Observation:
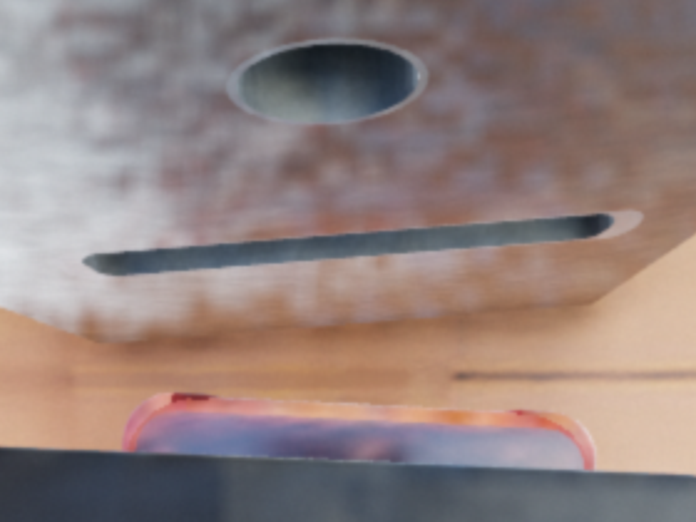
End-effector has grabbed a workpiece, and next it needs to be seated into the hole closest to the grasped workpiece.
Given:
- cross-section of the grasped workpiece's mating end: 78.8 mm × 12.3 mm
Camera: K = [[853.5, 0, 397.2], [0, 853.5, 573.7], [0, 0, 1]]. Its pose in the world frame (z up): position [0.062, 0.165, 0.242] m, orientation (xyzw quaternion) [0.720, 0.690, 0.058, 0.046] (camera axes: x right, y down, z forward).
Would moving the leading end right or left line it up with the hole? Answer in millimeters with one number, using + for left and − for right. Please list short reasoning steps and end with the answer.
Leading end at (366, 402), hole at (351, 246)
Gap along the axis ≈ 24.0 mm
Pushed straight in, it lands at (353, 253)
Its miss has a component of 2.0 px right
Scale that way ≈ 6.24 px/mm
Offset = 2.0 / 6.24 = 0.3 mm
Answer: 0.3
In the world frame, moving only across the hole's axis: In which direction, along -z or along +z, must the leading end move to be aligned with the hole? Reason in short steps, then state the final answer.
Move right ≈ -0.3 mm, along [-0.04, 1.00, -0.01]
Move to the far side ≈ -5.0 mm, along [0.00, -0.01, -1.00]
z: -0.3 × -0.01 + -5.0 × -1.0 = 5.0 mm
Answer: +z
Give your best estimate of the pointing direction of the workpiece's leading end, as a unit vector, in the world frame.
[-1.00, 0.09, -0.04]
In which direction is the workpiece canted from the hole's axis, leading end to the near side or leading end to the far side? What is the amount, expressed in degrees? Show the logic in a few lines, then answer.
If it were straight, the workpiece would be seen about 87° from end-on
It's seen about 85° from end-on
Its rear end leans 87 - 85 = 2° to the near side, so its leading end points to the far side
Answer: 2 degrees to the far side
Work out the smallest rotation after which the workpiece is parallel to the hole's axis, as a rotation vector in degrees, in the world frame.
[0, 2, 7]
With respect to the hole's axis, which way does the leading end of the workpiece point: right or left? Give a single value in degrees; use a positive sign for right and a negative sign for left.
7
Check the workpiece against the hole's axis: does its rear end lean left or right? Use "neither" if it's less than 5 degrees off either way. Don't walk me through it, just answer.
left
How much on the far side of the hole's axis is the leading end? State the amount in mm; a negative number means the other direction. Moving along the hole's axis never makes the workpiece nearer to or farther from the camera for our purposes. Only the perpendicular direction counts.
5.0
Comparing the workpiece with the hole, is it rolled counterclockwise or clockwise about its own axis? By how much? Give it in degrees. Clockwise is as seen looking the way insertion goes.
2 degrees clockwise
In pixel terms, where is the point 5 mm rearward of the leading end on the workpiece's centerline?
(365, 432)
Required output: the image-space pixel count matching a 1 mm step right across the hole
6.4
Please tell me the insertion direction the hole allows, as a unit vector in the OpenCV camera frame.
[-0.08, -0.99, -0.15]
